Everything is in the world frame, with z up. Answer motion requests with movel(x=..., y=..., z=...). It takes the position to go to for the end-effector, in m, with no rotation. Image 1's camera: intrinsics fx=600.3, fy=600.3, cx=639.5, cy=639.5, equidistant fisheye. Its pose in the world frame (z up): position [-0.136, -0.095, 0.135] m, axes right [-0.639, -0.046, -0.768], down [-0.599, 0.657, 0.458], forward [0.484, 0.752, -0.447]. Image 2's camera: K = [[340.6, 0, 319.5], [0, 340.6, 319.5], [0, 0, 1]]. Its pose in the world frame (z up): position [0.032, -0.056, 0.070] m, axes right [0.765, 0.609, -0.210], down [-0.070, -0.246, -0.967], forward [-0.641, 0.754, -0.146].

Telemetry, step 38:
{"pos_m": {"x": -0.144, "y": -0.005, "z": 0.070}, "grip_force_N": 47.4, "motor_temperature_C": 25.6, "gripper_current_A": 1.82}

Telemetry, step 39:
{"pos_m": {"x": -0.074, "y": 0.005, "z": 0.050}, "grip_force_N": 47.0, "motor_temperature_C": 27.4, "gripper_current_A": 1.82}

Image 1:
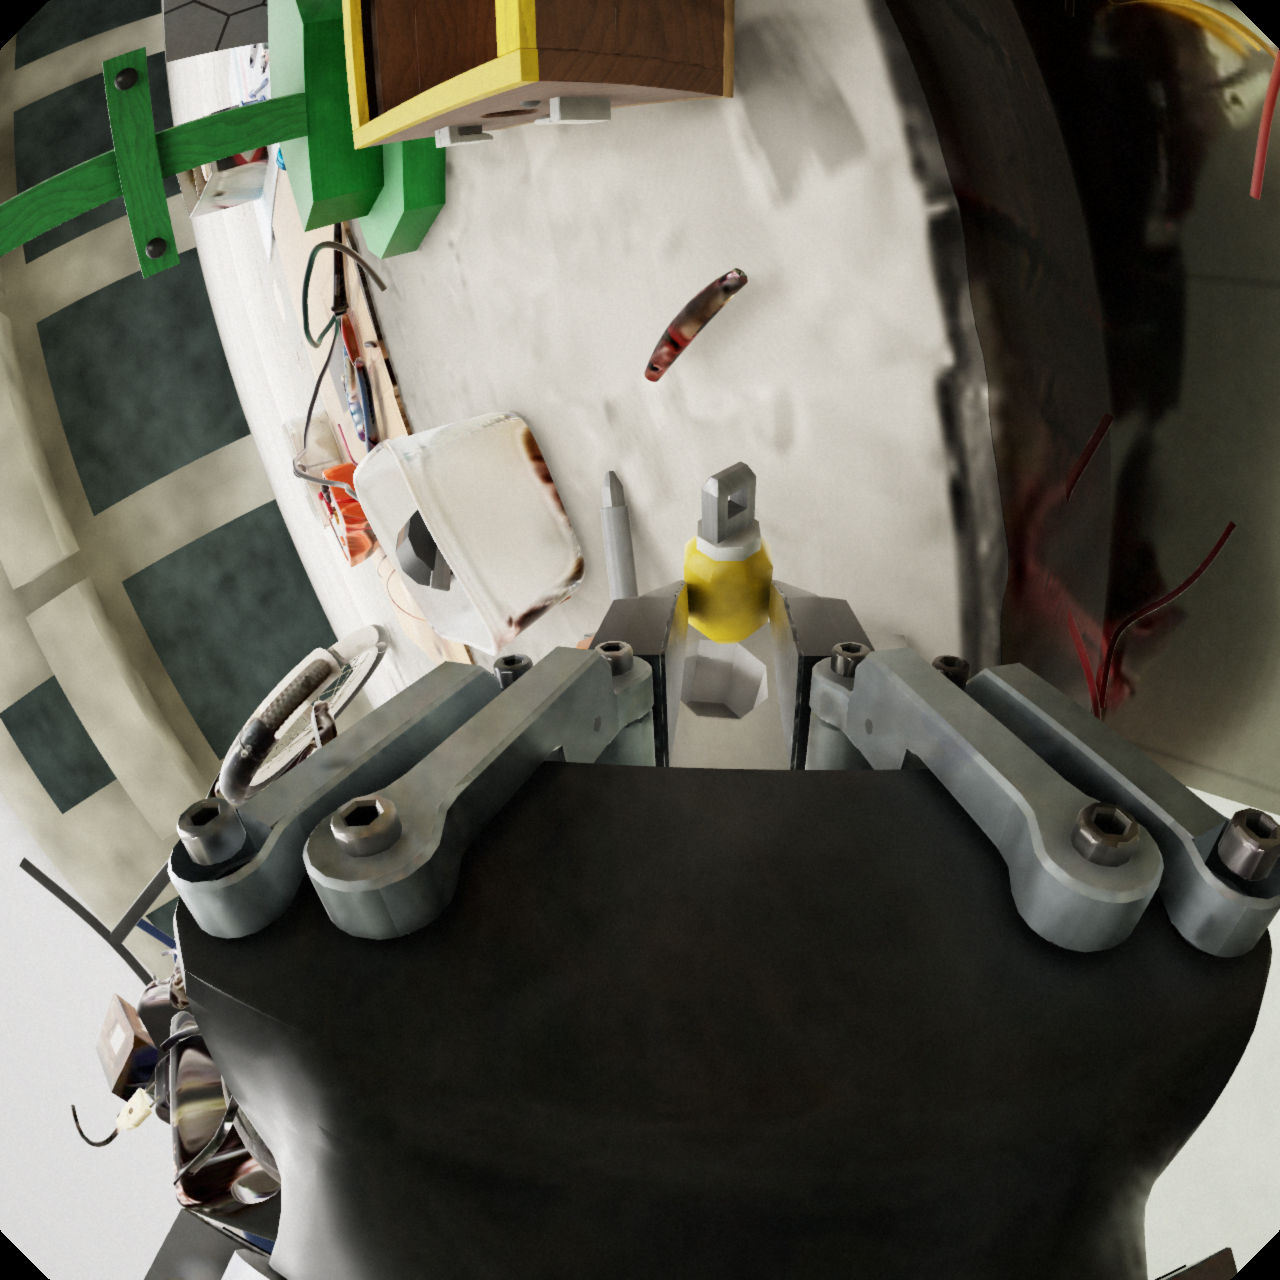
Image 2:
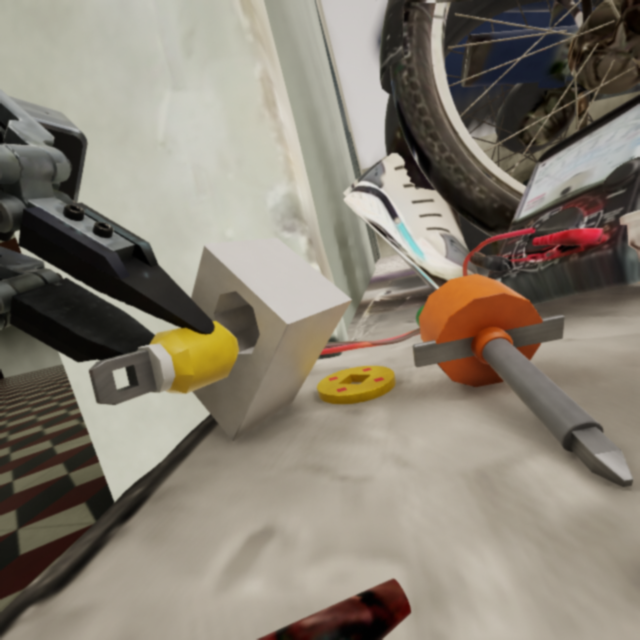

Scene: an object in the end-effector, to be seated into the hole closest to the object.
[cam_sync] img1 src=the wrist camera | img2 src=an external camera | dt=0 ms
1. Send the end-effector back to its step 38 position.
movel(x=-0.144, y=-0.005, z=0.070)

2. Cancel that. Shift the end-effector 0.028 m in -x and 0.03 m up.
movel(x=-0.102, y=0.005, z=0.080)

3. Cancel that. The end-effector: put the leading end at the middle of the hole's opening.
movel(x=-0.080, y=0.014, z=0.056)
